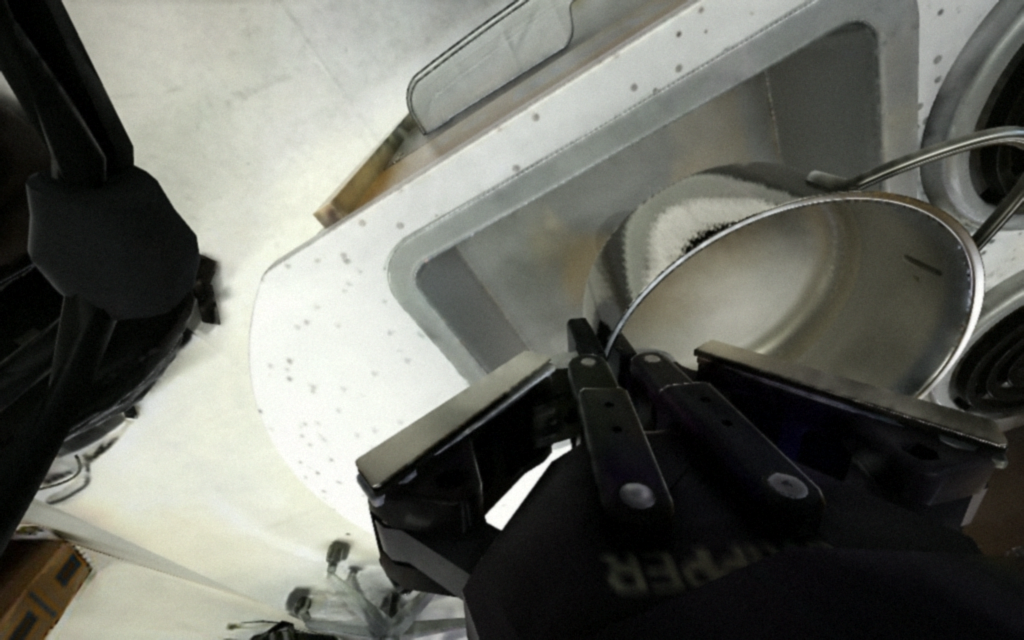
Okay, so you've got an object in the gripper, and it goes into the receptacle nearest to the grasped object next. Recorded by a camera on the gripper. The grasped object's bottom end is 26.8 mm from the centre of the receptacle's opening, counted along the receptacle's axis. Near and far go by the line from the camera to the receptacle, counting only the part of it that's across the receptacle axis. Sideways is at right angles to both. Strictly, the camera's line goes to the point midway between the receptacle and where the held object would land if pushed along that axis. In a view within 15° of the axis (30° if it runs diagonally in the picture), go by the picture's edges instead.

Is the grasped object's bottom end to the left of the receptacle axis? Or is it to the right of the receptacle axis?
Right
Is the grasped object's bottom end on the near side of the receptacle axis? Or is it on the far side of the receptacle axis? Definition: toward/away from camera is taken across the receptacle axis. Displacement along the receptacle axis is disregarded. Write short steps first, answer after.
Leading end at (703, 286), receptacle at (660, 289)
Gap along the axis ≈ 26.8 mm
Pushed straight in, it lands at (681, 260)
Its miss has a component of 11.4 px to the near side
Scale that way ≈ 1.5 px/mm
Offset = 11.4 / 1.5 = 7.6 mm
So: Near side
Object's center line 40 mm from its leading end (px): (745, 337)
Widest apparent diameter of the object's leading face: 241 px
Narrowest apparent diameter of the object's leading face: 175 px
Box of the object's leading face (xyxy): [593, 175, 818, 369]
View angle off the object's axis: 40 deg
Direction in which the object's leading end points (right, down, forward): [-0.04, -0.57, 0.82]
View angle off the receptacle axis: 38 deg
